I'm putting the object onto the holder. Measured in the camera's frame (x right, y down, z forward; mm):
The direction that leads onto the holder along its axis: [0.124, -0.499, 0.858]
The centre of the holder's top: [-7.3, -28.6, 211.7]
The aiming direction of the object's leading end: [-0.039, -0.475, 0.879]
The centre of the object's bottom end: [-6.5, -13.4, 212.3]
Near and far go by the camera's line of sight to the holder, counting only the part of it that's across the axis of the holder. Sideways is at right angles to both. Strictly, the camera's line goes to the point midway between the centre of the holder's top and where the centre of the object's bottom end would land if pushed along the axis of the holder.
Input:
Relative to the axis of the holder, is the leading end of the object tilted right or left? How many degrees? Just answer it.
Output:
Left, 8 degrees
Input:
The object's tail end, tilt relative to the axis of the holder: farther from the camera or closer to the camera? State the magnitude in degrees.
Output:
Closer, 5 degrees
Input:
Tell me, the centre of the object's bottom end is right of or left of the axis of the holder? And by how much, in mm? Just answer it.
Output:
Right, 6.0 mm
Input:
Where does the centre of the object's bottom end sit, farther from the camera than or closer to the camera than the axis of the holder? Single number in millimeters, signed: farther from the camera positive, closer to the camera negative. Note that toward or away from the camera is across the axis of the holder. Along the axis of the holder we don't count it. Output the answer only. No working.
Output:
12.1
